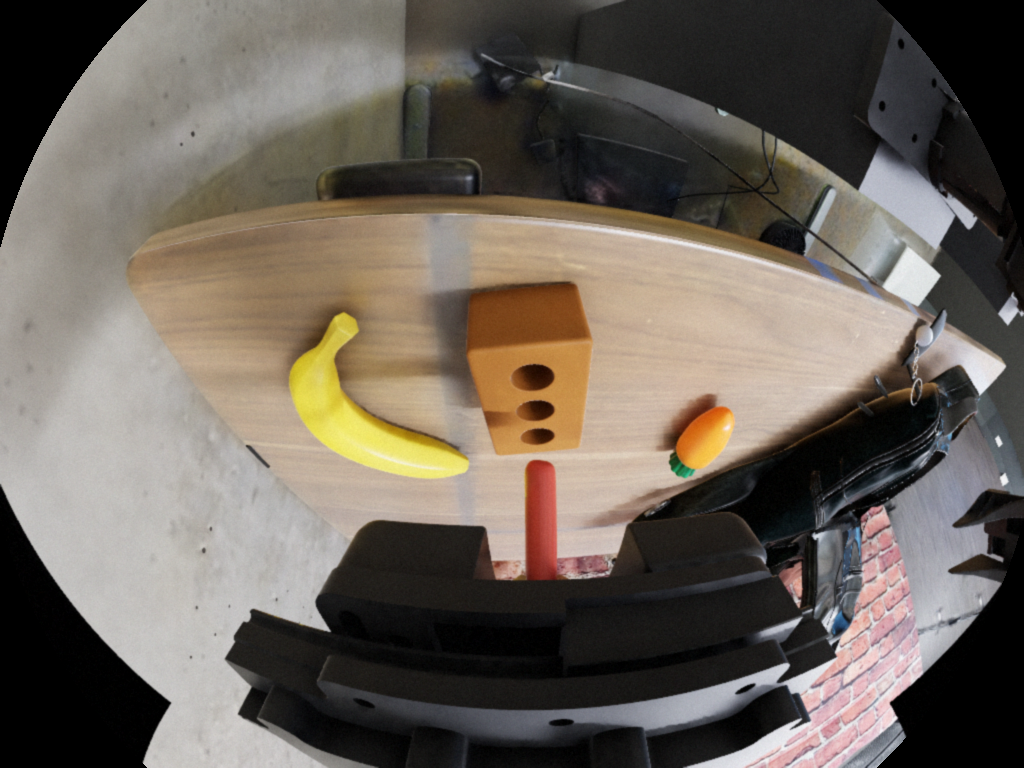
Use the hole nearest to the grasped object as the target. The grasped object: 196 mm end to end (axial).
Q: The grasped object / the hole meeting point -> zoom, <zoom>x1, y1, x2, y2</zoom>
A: <zoom>390, 310, 680, 600</zoom>
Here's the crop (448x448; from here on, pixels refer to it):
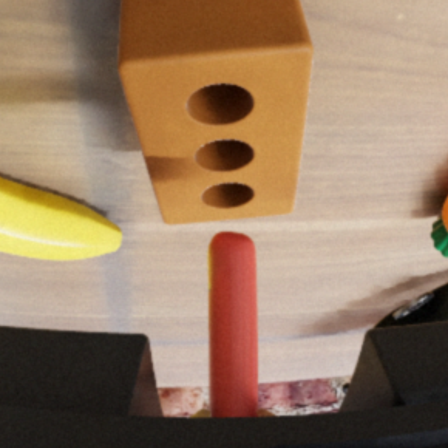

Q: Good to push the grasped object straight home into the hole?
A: No. Tilt the grasped object's tail end 8° right, pivoting on its leading end. Shift the grasped object 4.4 mm toward the camera. Then slide it straight in.
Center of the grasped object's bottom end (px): (231, 235)
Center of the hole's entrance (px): (224, 156)
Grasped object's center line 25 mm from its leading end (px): (226, 309)
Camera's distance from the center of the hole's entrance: 19.0 cm
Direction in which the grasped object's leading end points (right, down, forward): [0.09, -0.78, 0.62]
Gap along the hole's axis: 27.3 mm
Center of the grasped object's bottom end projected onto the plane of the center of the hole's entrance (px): (224, 163)
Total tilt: 8°
